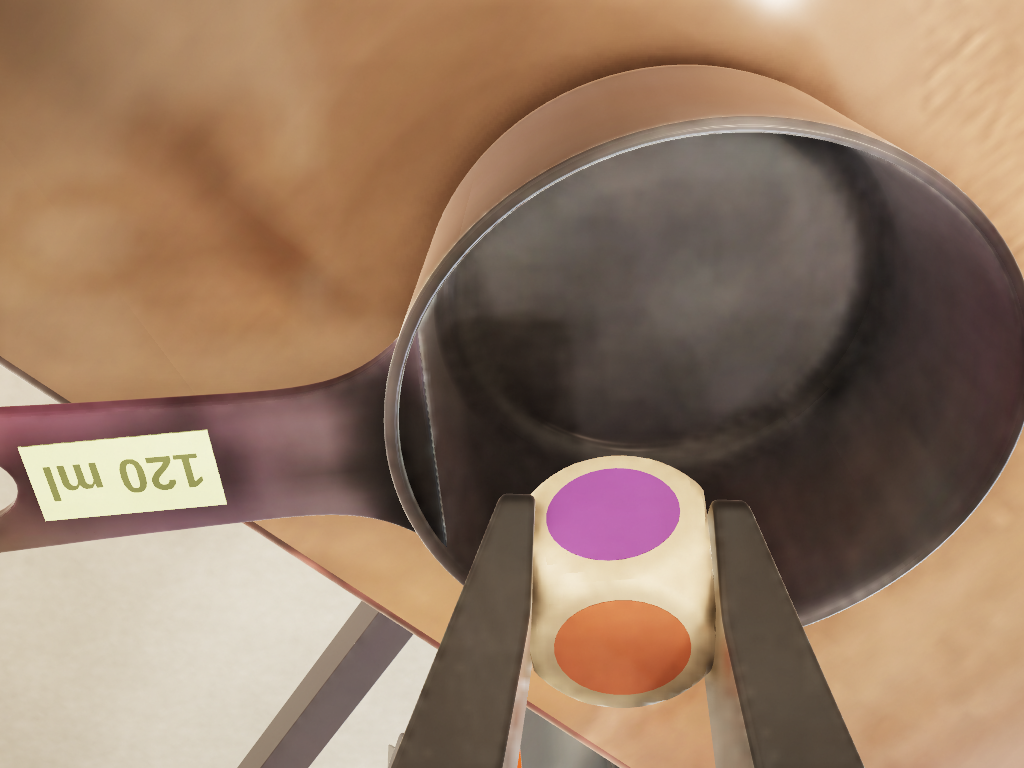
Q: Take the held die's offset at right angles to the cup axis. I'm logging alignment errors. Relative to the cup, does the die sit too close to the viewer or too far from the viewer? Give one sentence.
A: It sits too far from the viewer.
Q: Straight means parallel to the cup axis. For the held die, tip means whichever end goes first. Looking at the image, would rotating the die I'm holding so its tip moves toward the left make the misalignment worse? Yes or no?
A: No
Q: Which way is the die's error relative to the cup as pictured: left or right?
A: Left
